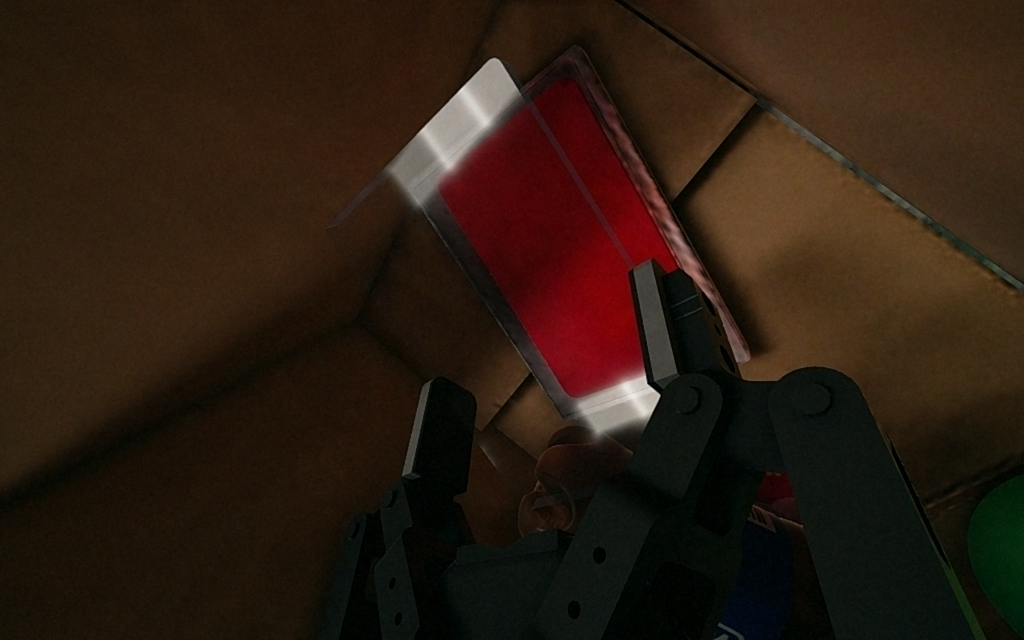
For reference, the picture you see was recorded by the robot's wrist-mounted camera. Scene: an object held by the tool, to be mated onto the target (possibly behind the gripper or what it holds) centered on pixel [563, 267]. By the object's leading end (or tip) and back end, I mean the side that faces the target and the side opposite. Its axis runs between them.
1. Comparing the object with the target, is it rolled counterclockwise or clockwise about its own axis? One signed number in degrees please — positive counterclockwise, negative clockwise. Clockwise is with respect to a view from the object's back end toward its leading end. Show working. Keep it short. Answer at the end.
Across its leading end, its midline runs from (403, 155) to (618, 479)
Matched to the target, that would run from (408, 150) to (612, 481)
So it's rolled about 2° counterclockwise
So: 2

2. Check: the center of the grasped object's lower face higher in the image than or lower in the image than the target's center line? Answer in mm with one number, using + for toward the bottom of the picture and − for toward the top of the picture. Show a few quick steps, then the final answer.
Leading end at (515, 324), target at (563, 267)
Gap along the axis ≈ 37.4 mm
Pushed straight on, it lands at (547, 291)
Its miss has a component of 25.1 px toward the bottom of the picture
Scale that way ≈ 2.43 px/mm
Offset = 25.1 / 2.43 = 10.3 mm
So: 10.3

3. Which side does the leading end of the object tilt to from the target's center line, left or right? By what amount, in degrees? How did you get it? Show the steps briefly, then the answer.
Leading end at (515, 324)
10 mm back along its center line: (502, 336)
If it were straight, that would be at (504, 336)
The difference has a component of 2.0 px left
At about 3.08 px/mm, that's 2.0 / 3.08 = 0.6 mm
Its back end leans asin(0.6 / 10) = 3° that way, so its leading end points right
So: 3 deg right

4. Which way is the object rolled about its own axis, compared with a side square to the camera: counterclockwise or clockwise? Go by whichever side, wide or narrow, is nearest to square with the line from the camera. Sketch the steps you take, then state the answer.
Across its leading end, its midline runs from (403, 155) to (618, 479)
Square to the camera, that would run from (383, 182) to (650, 468)
So it's rolled about 11° clockwise
So: Clockwise

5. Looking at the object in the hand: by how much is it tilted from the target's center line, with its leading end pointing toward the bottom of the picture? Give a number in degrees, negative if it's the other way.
-1

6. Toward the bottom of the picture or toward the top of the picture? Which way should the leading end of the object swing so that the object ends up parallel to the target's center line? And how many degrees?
1 deg down

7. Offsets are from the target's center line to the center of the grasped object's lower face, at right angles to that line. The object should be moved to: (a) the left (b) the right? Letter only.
b

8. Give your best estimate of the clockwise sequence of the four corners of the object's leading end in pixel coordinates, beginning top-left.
(500, 50), (748, 448), (526, 502), (336, 228)

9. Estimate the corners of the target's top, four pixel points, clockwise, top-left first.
(410, 188), (568, 52), (738, 358), (559, 421)

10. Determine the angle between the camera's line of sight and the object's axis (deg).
33

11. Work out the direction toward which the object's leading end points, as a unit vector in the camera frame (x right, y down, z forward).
[0.41, -0.37, 0.83]

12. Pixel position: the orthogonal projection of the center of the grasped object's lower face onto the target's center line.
(533, 296)
